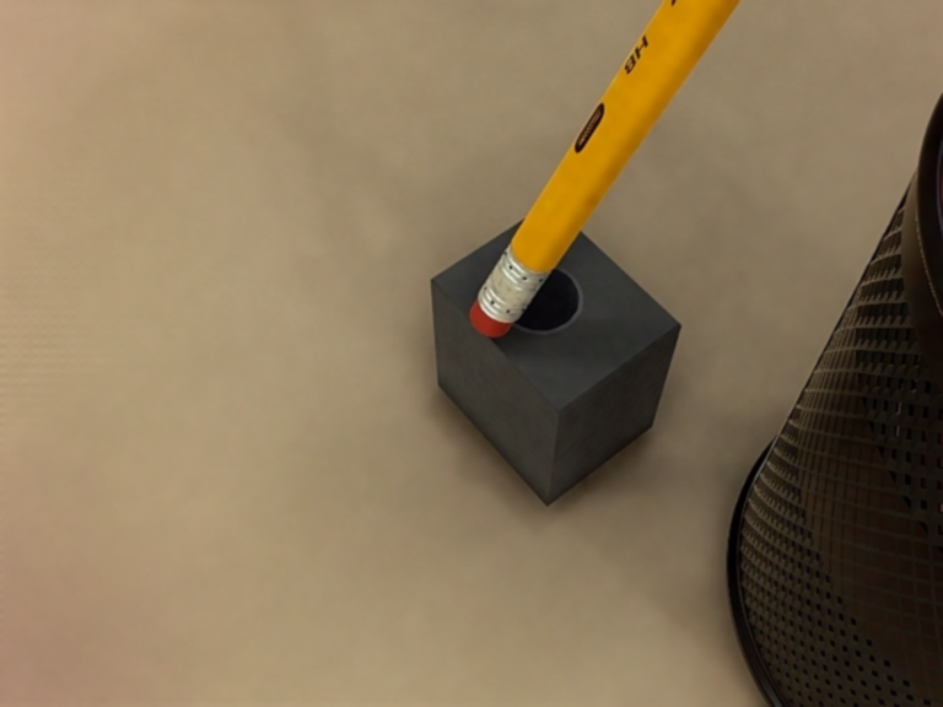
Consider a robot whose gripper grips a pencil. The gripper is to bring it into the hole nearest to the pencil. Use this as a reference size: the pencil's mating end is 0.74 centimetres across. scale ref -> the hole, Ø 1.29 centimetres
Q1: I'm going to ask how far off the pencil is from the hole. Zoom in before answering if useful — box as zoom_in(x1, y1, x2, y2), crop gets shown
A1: zoom_in(340, 190, 660, 510)
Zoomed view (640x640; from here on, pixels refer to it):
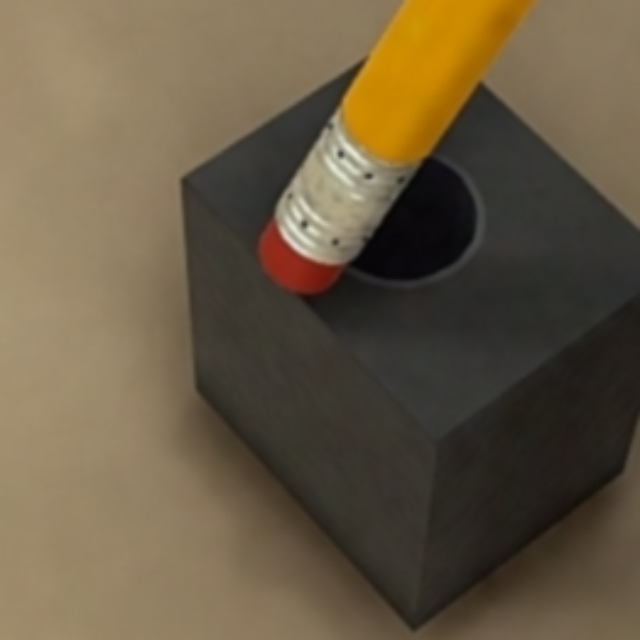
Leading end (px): (295, 262)
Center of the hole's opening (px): (398, 214)
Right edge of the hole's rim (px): (478, 217)
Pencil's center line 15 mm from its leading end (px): (376, 140)
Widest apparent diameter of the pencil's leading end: 85 px
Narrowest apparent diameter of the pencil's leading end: 59 px
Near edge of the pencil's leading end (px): (295, 295)
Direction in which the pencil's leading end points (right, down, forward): [-0.39, 0.58, 0.72]
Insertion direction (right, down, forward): [0.01, 0.52, 0.86]
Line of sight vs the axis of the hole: 34 degrees
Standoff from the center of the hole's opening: 3 mm
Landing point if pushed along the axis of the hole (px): (295, 284)
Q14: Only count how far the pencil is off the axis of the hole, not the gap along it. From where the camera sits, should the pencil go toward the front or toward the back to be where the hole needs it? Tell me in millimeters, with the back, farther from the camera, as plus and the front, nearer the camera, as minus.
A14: +7 mm
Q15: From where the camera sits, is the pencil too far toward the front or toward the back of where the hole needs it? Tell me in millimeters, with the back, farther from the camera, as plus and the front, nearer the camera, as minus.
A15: -7 mm
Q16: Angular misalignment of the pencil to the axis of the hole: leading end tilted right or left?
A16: Left
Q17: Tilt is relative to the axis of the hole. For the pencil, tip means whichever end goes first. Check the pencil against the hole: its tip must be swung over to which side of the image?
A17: Right
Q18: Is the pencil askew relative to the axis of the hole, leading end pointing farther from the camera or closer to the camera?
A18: Closer
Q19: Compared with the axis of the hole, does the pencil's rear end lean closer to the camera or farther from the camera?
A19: Farther
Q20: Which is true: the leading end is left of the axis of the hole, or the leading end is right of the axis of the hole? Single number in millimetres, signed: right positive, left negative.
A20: -8
